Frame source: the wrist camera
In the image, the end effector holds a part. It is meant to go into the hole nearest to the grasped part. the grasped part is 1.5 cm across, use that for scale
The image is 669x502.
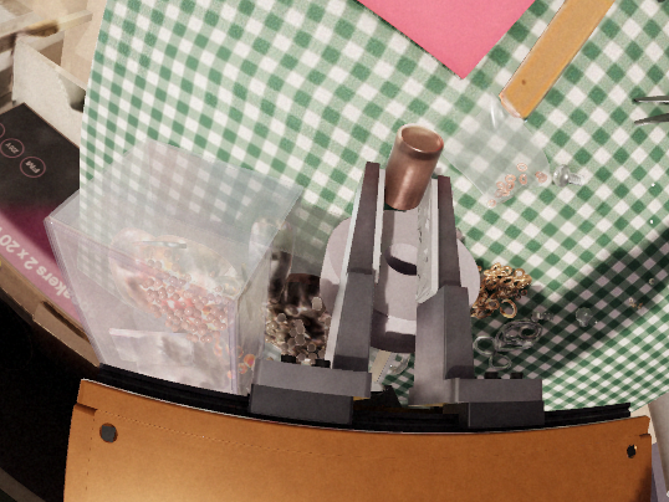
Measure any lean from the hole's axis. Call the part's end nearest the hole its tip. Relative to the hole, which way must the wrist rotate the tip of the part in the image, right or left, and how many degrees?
Right, 2 degrees
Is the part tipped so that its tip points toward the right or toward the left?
Its tip points toward the left.
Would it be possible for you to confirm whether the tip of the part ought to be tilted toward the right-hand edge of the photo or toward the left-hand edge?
It ought to be tilted toward the right-hand edge.
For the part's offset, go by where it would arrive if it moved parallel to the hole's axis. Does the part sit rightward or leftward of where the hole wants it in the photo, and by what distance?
Leftward, 10.4 mm
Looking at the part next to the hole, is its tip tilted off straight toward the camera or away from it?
Its tip is tilted off away from the camera.
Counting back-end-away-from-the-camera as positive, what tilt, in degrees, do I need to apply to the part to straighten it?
9 degrees
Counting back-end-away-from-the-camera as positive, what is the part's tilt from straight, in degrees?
-9 degrees
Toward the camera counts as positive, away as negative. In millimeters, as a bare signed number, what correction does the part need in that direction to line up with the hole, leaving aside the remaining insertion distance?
-5.0
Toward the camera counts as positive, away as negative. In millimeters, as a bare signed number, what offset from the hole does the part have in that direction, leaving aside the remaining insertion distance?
5.0
